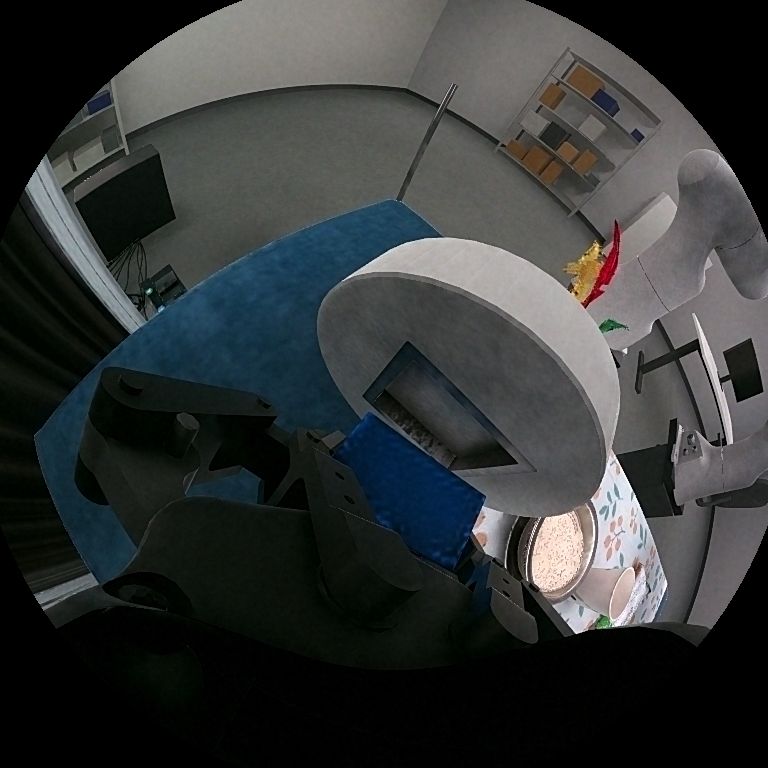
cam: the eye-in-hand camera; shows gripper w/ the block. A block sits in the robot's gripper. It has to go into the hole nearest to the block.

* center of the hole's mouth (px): x=435, y=428
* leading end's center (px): x=402, y=474
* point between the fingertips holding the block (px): x=390, y=495
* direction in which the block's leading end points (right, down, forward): [0.51, -0.62, 0.60]
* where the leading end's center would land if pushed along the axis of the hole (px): x=432, y=436
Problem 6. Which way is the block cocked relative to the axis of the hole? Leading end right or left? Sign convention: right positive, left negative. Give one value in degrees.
-6
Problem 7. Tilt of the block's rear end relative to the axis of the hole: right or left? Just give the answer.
right
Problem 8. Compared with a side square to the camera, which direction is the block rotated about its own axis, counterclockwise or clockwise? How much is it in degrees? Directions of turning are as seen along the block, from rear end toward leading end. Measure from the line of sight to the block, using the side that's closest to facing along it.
clockwise, 12°
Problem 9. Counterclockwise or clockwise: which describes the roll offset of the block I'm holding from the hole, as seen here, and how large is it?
Counterclockwise, 6°.
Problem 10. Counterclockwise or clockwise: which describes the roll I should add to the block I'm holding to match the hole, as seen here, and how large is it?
Clockwise, 6°.
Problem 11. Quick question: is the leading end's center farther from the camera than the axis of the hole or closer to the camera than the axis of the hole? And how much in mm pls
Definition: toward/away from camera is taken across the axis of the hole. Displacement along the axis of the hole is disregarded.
farther, 9.9 mm
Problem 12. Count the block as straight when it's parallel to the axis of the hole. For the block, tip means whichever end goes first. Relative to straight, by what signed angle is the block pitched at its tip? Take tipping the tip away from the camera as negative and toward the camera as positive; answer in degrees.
-10°
